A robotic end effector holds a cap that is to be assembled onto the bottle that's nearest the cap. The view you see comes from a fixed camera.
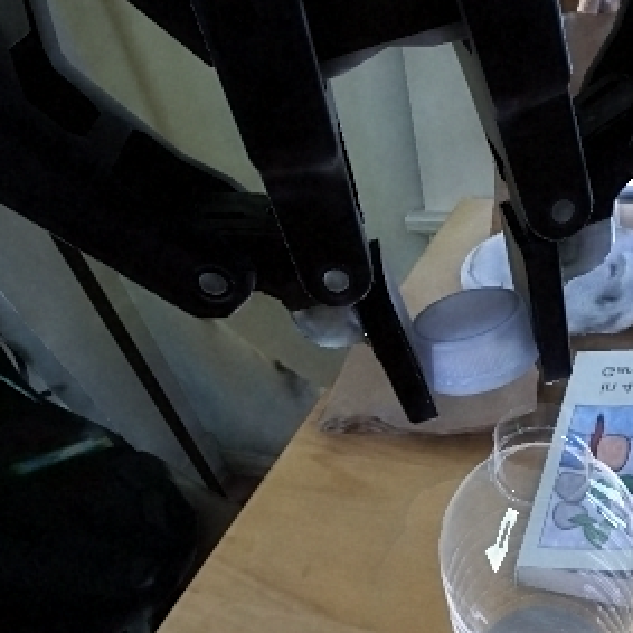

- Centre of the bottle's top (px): (541, 461)
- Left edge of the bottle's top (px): (487, 463)

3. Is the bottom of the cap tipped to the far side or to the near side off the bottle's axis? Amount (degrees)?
Near side, 6.1 degrees

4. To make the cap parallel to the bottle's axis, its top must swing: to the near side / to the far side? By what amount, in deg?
Near side, 6.1 degrees
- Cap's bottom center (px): (480, 358)
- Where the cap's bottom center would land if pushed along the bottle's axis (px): (489, 450)
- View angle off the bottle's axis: 42.4 degrees
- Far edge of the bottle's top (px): (537, 423)
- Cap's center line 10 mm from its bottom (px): (469, 321)

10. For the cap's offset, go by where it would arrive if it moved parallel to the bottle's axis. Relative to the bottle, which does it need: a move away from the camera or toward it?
toward
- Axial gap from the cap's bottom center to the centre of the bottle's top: 30.4 mm

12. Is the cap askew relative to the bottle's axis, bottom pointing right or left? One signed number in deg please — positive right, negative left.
9.8
